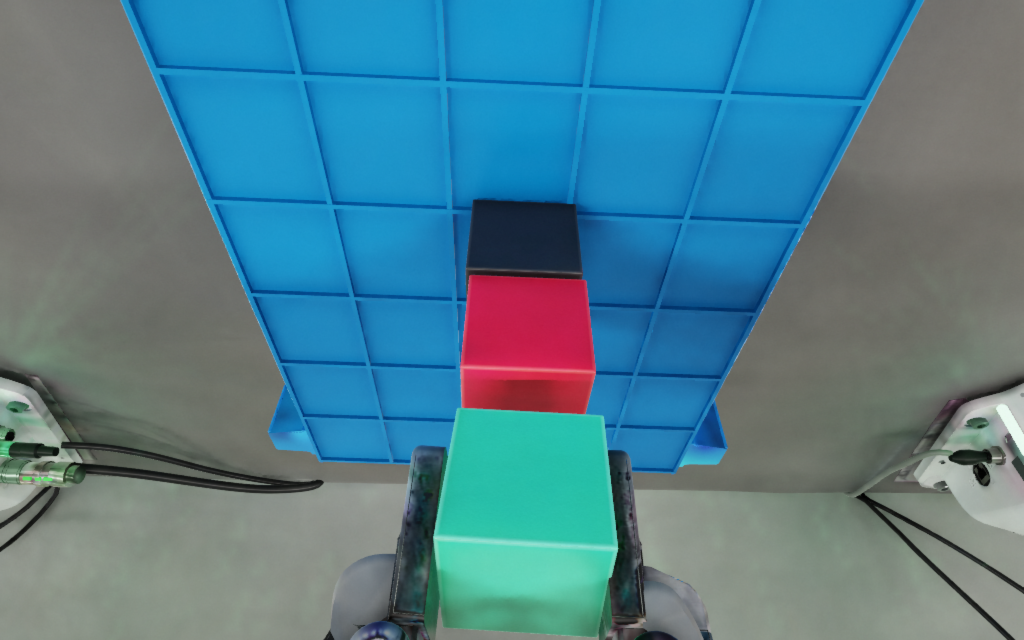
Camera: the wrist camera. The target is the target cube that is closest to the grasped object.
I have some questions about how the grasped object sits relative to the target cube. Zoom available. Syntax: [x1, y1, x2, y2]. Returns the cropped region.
[270, 210, 700, 640]
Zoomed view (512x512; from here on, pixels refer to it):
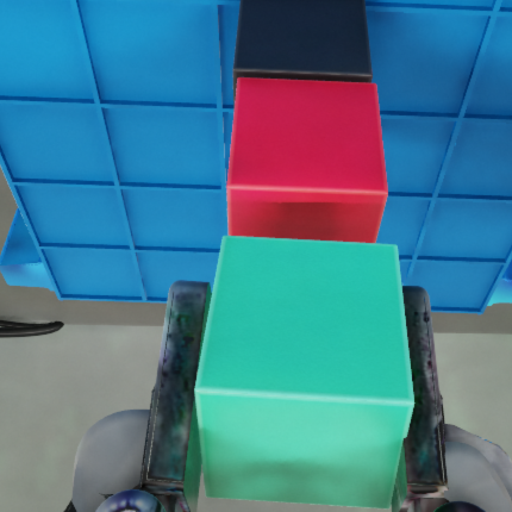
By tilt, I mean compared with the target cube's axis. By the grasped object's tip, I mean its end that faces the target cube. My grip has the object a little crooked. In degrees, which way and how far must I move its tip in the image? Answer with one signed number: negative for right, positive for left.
2°
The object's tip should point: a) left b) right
a
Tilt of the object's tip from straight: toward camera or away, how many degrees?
Away, 11°
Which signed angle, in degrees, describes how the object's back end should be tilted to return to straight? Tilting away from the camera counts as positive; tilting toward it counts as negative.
+11°
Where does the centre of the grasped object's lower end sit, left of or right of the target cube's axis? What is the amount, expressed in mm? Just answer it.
0.8 mm right
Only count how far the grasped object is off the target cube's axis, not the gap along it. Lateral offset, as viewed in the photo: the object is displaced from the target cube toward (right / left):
Right
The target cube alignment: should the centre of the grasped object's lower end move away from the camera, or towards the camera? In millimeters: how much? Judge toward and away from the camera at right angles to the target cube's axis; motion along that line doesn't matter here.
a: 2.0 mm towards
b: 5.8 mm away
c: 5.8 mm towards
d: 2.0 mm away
d
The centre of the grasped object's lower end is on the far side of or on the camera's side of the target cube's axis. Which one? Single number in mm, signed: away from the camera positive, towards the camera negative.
-2.0
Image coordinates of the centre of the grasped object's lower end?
[306, 296]
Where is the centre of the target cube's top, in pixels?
[302, 235]
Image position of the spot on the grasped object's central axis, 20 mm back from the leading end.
[303, 379]
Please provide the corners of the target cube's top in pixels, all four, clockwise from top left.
[225, 186], [389, 192], [368, 277], [228, 272]
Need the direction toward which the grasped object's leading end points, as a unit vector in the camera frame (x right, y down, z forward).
[0.05, -0.59, 0.81]
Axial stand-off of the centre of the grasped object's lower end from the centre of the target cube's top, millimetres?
16.9 mm
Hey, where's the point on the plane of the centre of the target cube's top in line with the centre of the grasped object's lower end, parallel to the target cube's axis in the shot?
[306, 231]
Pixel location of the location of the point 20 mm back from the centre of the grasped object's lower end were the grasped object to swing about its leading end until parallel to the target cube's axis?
[306, 389]
